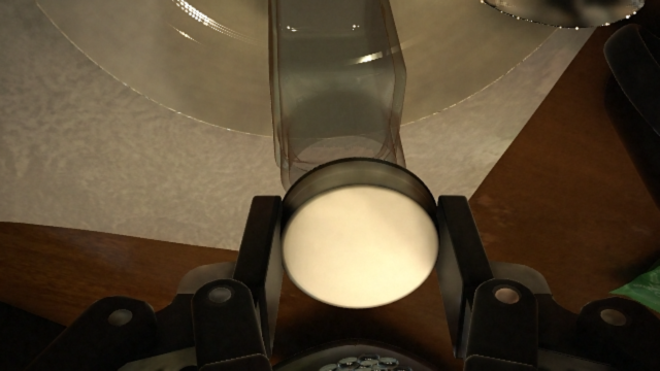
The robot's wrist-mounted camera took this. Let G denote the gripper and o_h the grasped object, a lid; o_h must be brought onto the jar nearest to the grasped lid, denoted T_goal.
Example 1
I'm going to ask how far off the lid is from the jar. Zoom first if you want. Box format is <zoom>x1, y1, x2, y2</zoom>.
<zoom>220, 40, 500, 320</zoom>
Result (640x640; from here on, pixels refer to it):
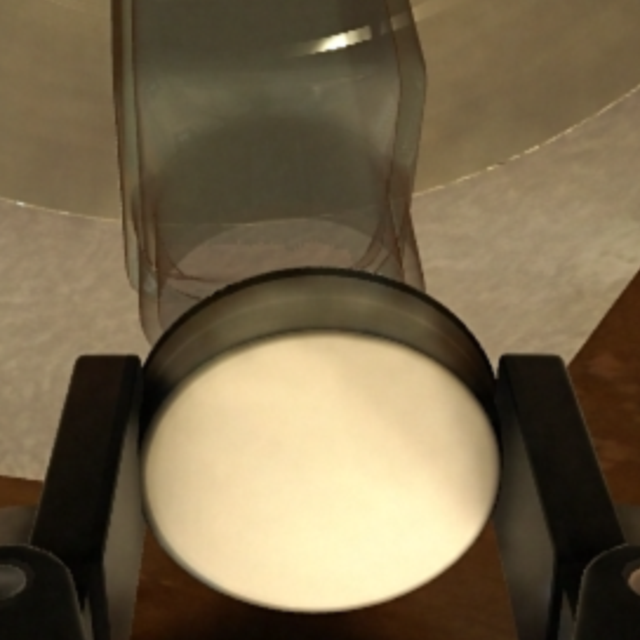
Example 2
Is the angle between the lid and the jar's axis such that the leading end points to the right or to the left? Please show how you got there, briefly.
Leading end at (315, 421)
10 mm back along its center line: (318, 474)
If it were straight, that would be at (323, 489)
The difference has a component of 3.7 px to the left
At about 8.78 px/mm, that's 3.7 / 8.78 = 0.4 mm
Its back end leans asin(0.4 / 10) = 2° that way, so its leading end points to the right
=> right
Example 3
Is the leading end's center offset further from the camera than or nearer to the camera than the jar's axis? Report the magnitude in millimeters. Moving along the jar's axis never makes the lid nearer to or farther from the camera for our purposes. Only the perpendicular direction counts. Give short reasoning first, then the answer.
Leading end at (315, 421), jar at (282, 307)
Gap along the axis ≈ 20.7 mm
Pushed straight on, it lands at (299, 294)
Its miss has a component of 10.8 px nearer to the camera
Scale that way ≈ 5.23 px/mm
Offset = 10.8 / 5.23 = 2.1 mm
=> nearer, 2.1 mm
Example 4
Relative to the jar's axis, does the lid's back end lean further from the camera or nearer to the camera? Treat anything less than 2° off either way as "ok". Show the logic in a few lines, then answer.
Leading end at (315, 421)
10 mm back along its center line: (318, 474)
If it were straight, that would be at (323, 489)
The difference has a component of 13.4 px nearer to the camera
At about 5.09 px/mm, that's 13.4 / 5.09 = 2.6 mm
Its back end leans asin(2.6 / 10) = 15° that way, so its leading end points further from the camera
=> nearer
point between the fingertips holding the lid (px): (314, 414)
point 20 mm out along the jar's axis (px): (296, 429)
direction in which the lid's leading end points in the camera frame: [0.00, -0.55, 0.84]
